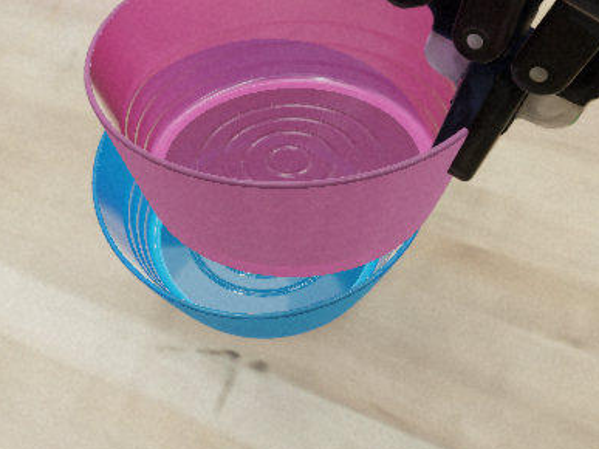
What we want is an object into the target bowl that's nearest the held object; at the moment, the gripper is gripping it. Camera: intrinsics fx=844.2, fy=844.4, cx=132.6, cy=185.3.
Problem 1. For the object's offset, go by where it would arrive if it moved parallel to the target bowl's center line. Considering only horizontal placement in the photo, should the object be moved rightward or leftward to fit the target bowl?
It should be moved leftward.
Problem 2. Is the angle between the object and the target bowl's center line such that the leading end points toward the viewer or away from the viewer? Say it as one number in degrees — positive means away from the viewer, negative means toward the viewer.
-12
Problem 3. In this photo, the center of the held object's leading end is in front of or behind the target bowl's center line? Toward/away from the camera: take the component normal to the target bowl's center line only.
in front
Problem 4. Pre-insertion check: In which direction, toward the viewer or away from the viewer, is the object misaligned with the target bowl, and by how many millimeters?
Toward the viewer, 12.8 mm
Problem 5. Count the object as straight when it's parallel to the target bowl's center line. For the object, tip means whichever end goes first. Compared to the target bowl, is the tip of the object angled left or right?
Left.
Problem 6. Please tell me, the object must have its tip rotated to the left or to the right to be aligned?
To the right.
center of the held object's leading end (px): [288, 168]
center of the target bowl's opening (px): [257, 163]
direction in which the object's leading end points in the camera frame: [0.14, 0.72, 0.68]
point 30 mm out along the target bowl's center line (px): [252, 110]
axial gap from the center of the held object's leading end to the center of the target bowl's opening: 13.9 mm
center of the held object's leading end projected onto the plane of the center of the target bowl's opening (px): [290, 191]
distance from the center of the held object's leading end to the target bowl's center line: 16.4 mm
